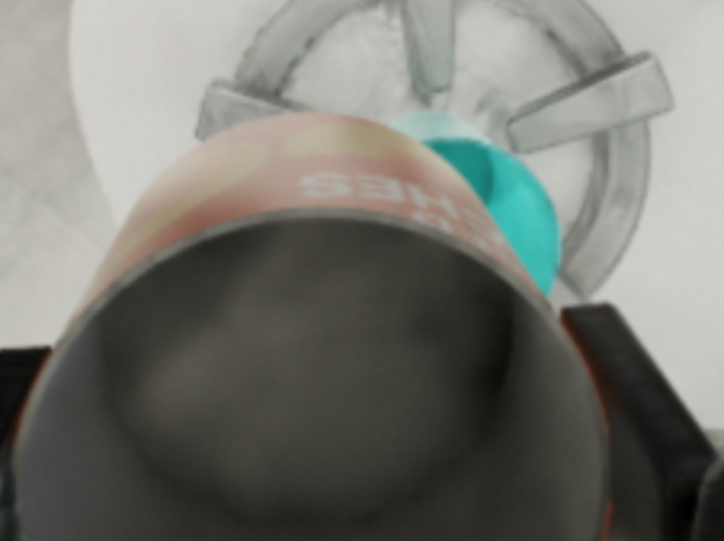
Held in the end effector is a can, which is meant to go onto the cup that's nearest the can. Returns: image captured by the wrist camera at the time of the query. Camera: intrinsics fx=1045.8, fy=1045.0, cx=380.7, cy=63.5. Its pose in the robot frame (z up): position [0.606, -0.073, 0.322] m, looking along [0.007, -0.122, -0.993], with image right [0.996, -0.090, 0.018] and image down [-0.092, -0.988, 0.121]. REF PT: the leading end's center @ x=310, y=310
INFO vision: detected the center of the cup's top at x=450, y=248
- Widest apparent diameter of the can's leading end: 408 px
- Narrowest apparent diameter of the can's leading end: 386 px
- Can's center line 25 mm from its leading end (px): x=312, y=378
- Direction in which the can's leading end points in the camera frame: [-0.08, -0.14, 0.99]
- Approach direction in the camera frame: [-0.02, -0.12, 0.99]
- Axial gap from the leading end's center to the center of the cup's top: 59.1 mm
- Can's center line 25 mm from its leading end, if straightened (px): x=301, y=376
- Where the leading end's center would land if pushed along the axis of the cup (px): x=323, y=213

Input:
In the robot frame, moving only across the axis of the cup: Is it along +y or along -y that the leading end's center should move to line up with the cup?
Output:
-y

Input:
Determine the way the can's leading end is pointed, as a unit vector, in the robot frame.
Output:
[-0.06, 0.02, -1.00]

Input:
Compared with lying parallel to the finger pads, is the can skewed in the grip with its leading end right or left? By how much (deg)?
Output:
0°

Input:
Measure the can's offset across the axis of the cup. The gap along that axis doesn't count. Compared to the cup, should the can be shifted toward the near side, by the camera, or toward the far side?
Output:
Toward the far side, 10.1 mm.

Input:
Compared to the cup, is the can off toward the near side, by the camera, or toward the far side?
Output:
Toward the near side, 10.1 mm.

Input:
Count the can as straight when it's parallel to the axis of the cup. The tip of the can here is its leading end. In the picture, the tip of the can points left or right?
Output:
left

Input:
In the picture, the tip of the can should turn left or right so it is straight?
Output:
right

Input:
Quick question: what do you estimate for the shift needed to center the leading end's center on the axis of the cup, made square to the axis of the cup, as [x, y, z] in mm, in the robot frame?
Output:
[26.7, -10.3, 0.0]
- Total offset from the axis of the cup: 28.6 mm
